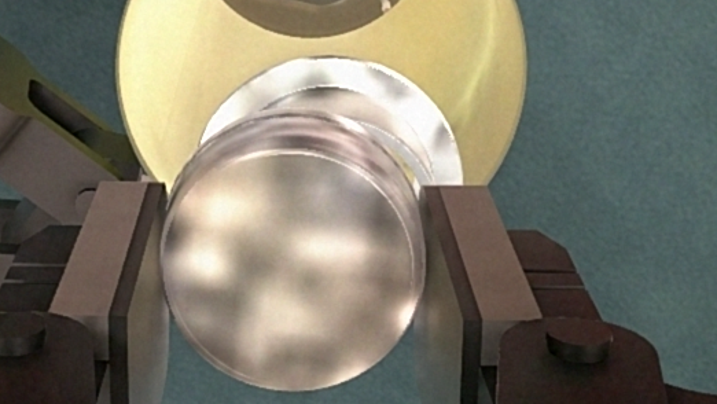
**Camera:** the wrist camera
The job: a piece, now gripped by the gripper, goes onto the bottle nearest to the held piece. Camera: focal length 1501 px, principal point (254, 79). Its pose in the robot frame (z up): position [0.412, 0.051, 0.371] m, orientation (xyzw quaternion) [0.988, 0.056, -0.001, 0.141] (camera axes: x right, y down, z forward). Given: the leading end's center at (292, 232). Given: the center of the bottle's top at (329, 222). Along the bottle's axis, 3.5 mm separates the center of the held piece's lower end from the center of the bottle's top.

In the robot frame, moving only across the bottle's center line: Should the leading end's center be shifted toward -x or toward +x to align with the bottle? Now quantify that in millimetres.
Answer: 4.1 mm +x
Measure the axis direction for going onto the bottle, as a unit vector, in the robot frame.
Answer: [0.00, 0.00, -1.00]
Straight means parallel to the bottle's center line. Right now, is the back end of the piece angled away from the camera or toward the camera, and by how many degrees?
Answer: Toward the camera, 4 degrees
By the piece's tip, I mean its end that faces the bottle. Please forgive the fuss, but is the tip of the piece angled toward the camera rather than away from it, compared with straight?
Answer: No
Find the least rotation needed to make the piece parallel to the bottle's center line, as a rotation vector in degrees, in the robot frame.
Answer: [4, 1, 0]
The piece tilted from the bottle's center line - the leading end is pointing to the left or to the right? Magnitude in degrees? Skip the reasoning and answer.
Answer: 0°
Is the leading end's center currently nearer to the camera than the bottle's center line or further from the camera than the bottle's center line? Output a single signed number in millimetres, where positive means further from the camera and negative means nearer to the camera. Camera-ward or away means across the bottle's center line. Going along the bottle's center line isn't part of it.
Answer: -0.5
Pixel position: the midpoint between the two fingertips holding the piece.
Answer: (292, 293)
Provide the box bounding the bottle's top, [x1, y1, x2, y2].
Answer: [218, 115, 441, 324]
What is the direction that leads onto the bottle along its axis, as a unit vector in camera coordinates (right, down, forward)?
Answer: [0.02, -0.28, 0.96]
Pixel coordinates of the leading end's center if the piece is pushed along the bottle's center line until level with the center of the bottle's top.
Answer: (292, 220)
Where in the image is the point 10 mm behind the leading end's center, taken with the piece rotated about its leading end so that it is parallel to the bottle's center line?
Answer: (293, 268)
